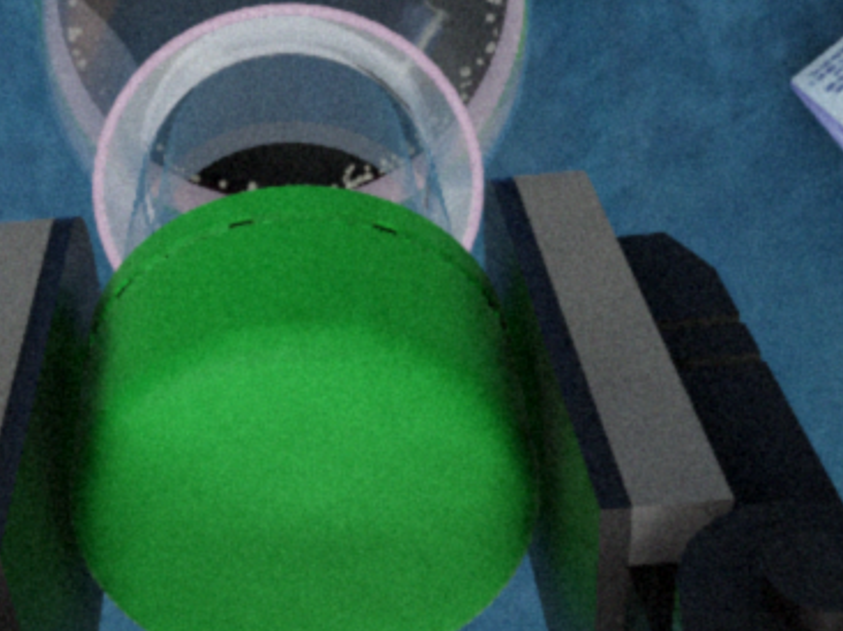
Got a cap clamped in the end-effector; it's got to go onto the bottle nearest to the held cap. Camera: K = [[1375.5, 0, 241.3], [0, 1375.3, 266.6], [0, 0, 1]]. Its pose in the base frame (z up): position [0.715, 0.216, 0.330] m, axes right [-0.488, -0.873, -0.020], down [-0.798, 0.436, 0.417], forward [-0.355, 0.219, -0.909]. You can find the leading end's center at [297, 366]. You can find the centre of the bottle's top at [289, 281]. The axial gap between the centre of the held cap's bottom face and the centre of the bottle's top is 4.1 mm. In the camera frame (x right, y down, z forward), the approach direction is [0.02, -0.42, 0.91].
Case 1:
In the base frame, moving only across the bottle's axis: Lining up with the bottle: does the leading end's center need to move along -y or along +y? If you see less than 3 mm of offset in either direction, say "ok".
ok

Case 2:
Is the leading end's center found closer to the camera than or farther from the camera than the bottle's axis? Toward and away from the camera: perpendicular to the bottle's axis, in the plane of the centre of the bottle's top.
farther

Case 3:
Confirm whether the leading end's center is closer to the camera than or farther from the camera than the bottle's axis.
farther

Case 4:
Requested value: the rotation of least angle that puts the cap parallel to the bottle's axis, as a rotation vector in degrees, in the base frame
[4, 8, 0]

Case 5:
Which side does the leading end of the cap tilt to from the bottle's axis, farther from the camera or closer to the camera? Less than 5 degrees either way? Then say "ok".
closer

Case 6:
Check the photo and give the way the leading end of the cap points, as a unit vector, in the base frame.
[0.14, -0.06, -0.99]

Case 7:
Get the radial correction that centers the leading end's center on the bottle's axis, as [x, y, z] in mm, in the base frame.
[4.5, -1.9, 0.0]

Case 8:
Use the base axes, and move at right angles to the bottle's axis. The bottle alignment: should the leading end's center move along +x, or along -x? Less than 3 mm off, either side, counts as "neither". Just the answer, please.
+x

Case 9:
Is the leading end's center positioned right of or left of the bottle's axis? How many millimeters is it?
0.4 mm right
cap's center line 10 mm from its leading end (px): [301, 458]
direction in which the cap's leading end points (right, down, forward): [0.01, -0.55, 0.83]
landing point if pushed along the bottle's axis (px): [296, 340]
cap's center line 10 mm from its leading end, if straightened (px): [299, 439]
